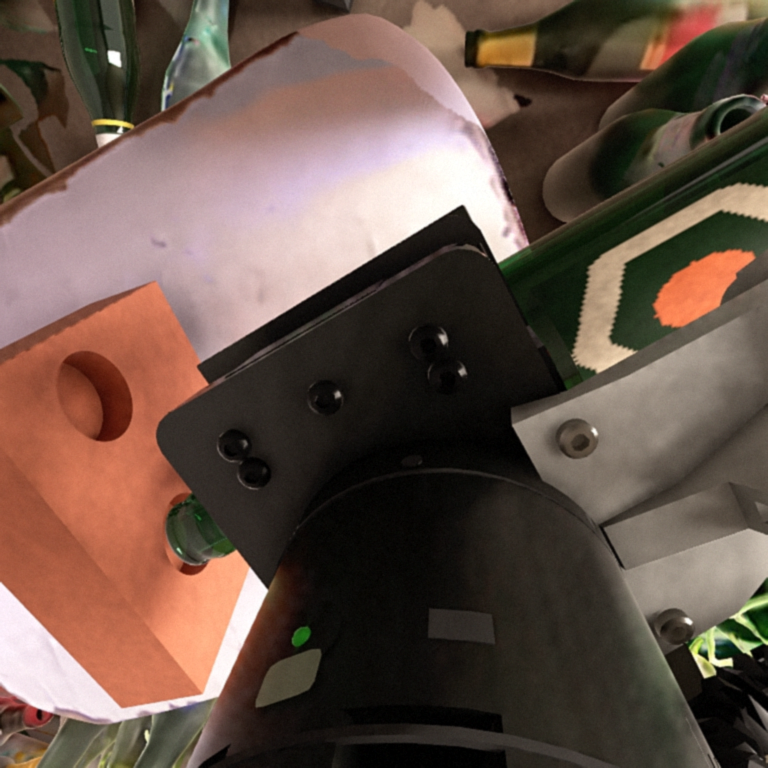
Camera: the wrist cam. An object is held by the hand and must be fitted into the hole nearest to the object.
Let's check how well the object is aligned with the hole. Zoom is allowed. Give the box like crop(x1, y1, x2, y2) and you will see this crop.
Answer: crop(40, 440, 250, 650)
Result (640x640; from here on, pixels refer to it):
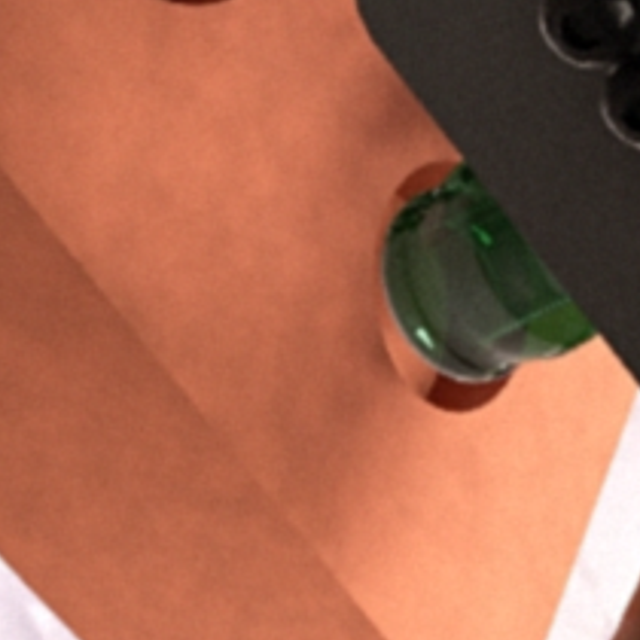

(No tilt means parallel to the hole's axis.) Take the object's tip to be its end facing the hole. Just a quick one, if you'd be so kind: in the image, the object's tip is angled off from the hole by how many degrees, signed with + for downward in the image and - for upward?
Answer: +13°

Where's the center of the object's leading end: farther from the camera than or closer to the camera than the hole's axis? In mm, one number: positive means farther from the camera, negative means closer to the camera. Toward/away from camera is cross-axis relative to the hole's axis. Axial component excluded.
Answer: -10

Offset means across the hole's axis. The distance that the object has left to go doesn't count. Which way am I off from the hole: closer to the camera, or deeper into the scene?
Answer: Closer to the camera.
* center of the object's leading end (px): (449, 291)
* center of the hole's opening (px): (457, 282)
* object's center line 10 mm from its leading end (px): (509, 258)
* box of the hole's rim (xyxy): [373, 160, 530, 413]
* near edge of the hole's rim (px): (375, 302)
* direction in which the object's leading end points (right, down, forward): [-0.86, 0.48, 0.14]
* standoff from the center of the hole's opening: 6 mm
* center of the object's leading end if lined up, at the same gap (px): (492, 274)
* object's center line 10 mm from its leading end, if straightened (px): (514, 275)
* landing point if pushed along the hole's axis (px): (412, 300)
